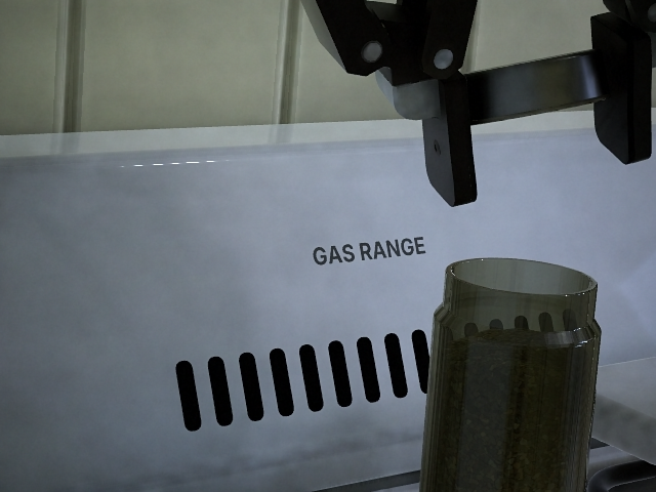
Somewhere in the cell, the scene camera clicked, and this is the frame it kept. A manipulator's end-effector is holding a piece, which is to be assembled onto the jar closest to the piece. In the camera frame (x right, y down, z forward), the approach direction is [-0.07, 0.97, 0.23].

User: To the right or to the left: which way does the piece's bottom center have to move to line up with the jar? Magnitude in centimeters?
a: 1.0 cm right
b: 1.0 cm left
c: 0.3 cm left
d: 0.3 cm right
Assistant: d
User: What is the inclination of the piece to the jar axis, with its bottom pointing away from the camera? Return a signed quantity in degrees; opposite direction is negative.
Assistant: -6
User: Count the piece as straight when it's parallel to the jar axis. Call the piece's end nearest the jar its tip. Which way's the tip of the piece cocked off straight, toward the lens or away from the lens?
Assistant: Toward
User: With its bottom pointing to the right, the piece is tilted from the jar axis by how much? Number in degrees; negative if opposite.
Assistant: +16
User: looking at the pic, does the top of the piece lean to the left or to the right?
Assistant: left
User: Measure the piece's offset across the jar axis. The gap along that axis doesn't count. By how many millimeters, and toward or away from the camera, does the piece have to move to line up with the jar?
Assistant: 18 mm toward the camera.
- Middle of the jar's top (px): (521, 275)
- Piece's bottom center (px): (527, 113)
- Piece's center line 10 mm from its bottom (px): (520, 76)
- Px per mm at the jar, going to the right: 3.8
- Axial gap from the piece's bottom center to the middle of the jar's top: 4.1 cm
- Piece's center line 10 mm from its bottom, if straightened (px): (530, 76)
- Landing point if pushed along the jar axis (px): (512, 259)
